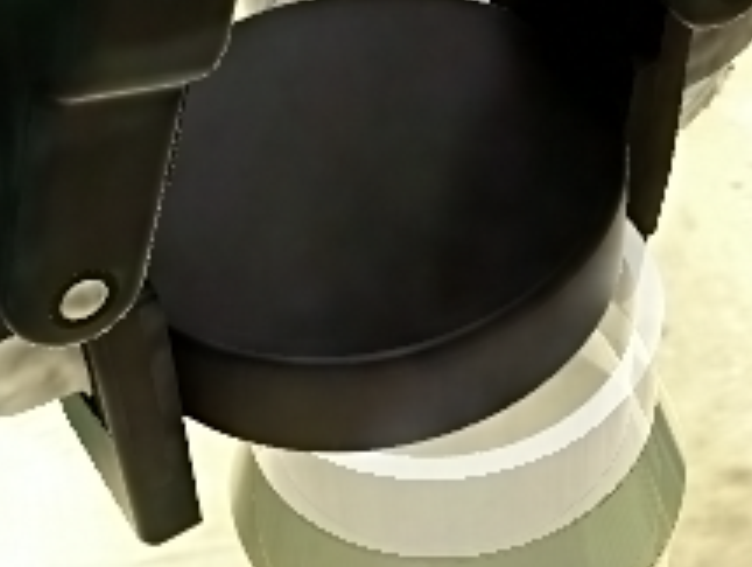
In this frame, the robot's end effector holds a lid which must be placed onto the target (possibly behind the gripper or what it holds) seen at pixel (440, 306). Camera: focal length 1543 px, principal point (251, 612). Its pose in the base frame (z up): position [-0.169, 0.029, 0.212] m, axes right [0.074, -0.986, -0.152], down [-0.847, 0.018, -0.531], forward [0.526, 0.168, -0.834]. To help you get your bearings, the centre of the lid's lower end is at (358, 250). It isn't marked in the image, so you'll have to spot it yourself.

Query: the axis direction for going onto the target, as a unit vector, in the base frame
[0.00, 0.00, -1.00]
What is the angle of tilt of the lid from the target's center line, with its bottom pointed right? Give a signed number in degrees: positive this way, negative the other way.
0
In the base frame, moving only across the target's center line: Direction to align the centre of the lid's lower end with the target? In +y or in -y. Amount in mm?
-y, 8.0 mm
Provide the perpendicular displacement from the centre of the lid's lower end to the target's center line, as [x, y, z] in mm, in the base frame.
[-7.4, -8.0, 0.0]
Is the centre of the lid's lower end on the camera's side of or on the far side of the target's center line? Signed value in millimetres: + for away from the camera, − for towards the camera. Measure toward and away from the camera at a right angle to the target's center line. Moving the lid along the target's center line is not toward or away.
8.1
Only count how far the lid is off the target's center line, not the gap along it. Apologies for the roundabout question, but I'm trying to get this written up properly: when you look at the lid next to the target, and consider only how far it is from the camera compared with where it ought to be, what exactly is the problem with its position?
It's too far from the camera
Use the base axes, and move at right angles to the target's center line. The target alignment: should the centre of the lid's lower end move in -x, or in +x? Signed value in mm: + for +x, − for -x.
-7.4
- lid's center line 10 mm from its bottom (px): (347, 170)
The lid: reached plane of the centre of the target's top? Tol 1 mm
yes
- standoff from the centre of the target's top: 0.4 mm
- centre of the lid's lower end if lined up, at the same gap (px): (440, 303)
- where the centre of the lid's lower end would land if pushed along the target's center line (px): (358, 253)
